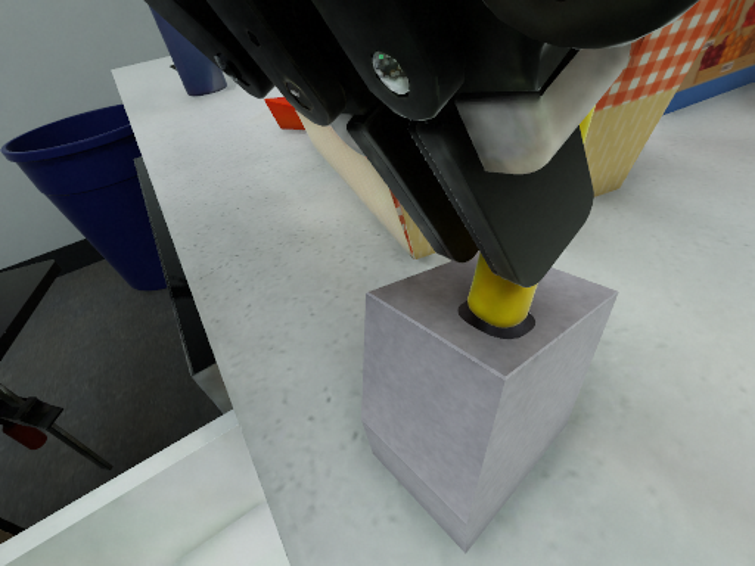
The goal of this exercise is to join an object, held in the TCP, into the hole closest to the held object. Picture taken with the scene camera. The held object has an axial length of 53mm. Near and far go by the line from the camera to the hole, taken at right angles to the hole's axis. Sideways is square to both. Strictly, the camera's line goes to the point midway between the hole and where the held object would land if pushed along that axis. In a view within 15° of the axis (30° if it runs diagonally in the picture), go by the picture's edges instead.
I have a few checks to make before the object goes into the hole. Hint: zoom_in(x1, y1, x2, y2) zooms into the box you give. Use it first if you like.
zoom_in(410, 250, 570, 410)
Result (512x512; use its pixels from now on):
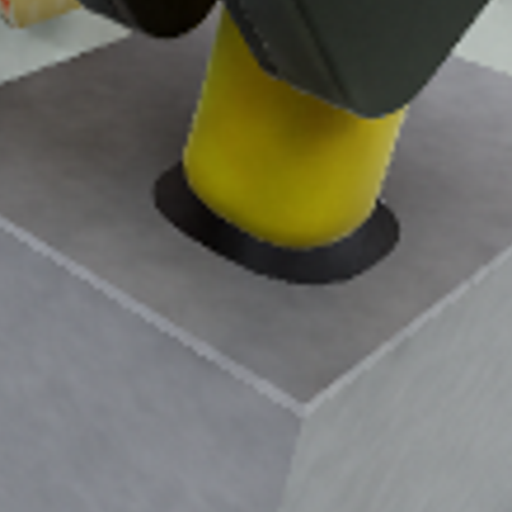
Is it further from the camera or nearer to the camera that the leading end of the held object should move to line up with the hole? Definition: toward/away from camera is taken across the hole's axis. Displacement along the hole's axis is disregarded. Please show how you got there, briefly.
Leading end at (266, 216), hole at (275, 208)
Gap along the axis ≈ 0.4 mm
Pushed straight in, it lands at (265, 221)
Its miss has a component of 14.6 px nearer to the camera
Scale that way ≈ 7.12 px/mm
Offset = 14.6 / 7.12 = 2.1 mm
Final answer: Further
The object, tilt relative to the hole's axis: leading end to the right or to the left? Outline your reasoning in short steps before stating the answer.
Leading end at (266, 216)
10 mm back along its center line: (305, 83)
If it were straight, that would be at (294, 87)
The difference has a component of 9.4 px to the right
At about 15.78 px/mm, that's 9.4 / 15.78 = 0.6 mm
Its tail end leans asin(0.6 / 10) = 3° that way, so its leading end points to the left
Final answer: Left
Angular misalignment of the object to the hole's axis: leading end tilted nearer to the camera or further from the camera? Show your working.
If it were straight, the object would be seen about 60° from end-on
It's seen about 67° from end-on
Its tail end leans 67 - 60 = 7° further from the camera, so its leading end points nearer to the camera
Final answer: Nearer
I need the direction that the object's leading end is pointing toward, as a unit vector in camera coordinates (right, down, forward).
[-0.15, 0.92, 0.37]
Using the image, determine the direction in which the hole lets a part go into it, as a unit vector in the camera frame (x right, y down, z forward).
[-0.05, 0.89, 0.46]
